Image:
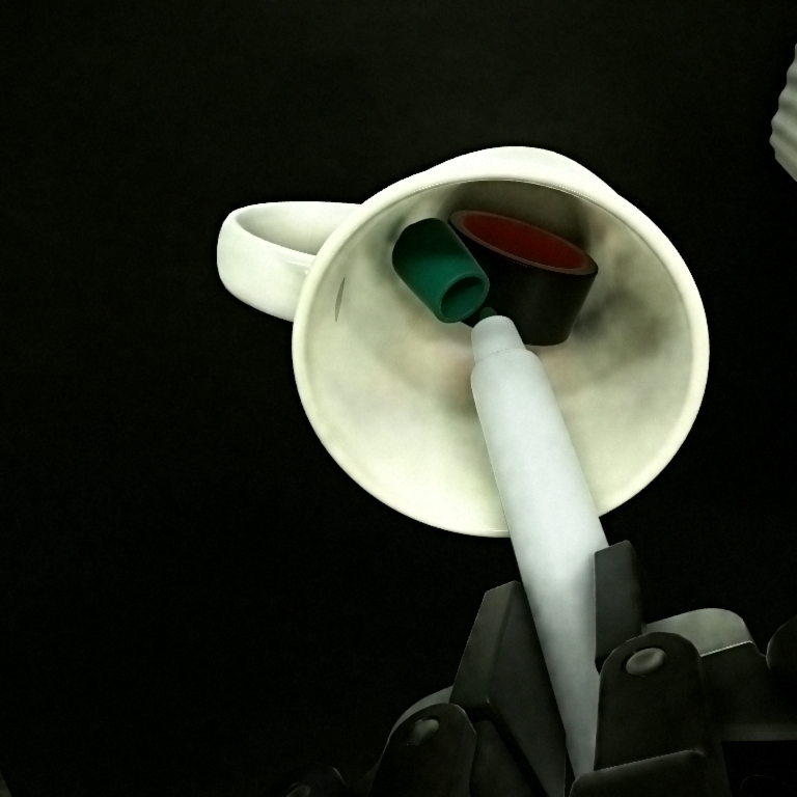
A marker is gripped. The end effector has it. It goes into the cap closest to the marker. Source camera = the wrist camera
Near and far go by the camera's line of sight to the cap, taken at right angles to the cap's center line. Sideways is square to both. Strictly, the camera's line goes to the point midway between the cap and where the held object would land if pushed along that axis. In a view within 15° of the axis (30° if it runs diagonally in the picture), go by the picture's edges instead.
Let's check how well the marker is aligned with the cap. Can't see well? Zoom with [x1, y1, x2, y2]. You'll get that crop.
[430, 270, 640, 480]
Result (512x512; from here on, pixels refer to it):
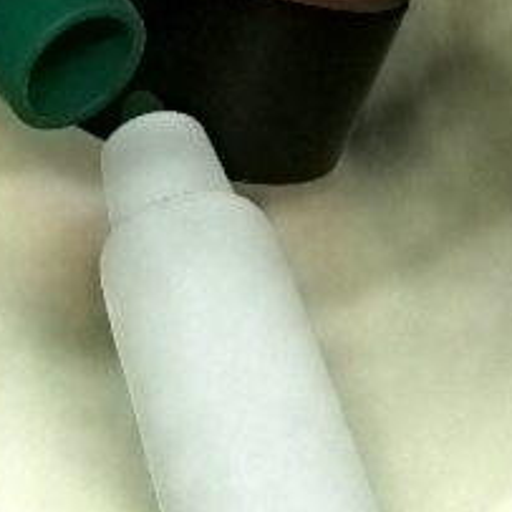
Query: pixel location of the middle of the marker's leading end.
[137, 100]
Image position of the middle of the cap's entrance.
[81, 69]
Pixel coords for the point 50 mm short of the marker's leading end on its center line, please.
[262, 499]
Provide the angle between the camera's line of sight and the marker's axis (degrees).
46 degrees
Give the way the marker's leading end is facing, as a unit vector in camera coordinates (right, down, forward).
[-0.14, -0.77, 0.62]
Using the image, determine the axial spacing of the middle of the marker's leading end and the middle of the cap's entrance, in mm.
3.4 mm
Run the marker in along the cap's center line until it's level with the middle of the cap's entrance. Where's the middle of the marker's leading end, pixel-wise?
[121, 79]
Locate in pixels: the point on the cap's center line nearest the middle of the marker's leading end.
[97, 90]
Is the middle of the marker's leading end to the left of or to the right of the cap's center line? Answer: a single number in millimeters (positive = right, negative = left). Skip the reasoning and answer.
2.7
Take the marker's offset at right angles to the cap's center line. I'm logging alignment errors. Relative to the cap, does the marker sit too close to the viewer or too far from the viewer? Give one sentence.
It sits too far from the viewer.
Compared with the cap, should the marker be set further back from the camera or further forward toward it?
Further forward
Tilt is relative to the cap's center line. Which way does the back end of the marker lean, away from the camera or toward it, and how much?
Toward the camera, 10 degrees.
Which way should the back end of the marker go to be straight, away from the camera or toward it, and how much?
Away from the camera, 10 degrees.
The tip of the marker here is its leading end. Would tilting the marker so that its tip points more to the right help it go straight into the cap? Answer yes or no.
no
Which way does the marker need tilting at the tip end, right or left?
Left
